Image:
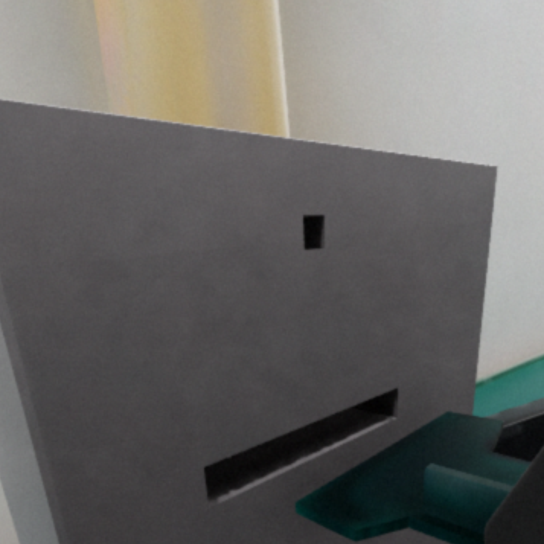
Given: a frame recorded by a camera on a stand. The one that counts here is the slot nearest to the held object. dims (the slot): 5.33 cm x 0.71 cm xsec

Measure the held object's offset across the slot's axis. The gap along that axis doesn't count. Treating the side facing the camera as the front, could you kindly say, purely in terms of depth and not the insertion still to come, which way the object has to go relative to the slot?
Toward the front

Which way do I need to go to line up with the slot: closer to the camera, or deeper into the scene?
Closer to the camera.

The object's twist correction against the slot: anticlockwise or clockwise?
The twist correction is clockwise.

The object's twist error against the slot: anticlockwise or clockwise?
The twist error is anticlockwise.

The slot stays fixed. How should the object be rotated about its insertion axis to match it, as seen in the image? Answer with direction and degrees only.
clockwise 3.1 degrees
